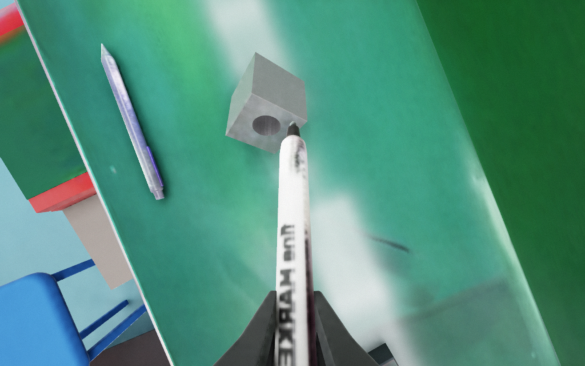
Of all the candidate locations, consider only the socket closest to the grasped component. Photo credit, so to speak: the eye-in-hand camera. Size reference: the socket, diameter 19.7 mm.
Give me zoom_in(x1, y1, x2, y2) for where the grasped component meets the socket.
zoom_in(230, 80, 370, 220)
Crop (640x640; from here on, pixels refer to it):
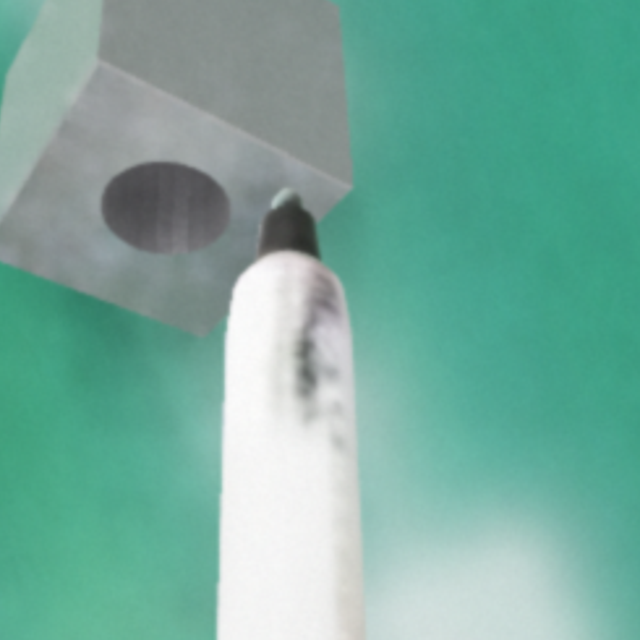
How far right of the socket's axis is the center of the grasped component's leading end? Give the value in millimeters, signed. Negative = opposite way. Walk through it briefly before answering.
Leading end at (287, 192), socket at (166, 210)
Gap along the axis ≈ 4.2 mm
Pushed straight in, it lands at (286, 171)
Its miss has a component of 120.4 px right
Scale that way ≈ 6.73 px/mm
Offset = 120.4 / 6.73 = 17.9 mm
So: 17.9
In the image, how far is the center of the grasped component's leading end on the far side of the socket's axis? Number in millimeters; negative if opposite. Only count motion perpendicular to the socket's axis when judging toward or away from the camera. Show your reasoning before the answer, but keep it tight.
Leading end at (287, 192), socket at (166, 210)
Gap along the axis ≈ 4.2 mm
Pushed straight in, it lands at (286, 171)
Its miss has a component of 41.4 px towards the camera
Scale that way ≈ 4.92 px/mm
Offset = 41.4 / 4.92 = 8.4 mm
So: -8.4
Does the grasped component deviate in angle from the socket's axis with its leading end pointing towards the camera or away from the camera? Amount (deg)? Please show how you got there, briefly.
If it were straight, the grasped component would be seen about 45° from end-on
It's seen about 44° from end-on
Its rear end leans 45 - 44 = 1° towards the camera, so its leading end points away from the camera
So: 1° away
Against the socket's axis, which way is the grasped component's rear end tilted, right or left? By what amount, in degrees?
1° left
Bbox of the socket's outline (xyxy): [100, 161, 231, 254]
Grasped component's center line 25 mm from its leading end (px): (289, 330)
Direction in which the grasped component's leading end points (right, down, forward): [-0.01, -0.86, 0.51]
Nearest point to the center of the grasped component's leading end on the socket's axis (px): (165, 231)
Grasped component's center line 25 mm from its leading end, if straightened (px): (292, 332)
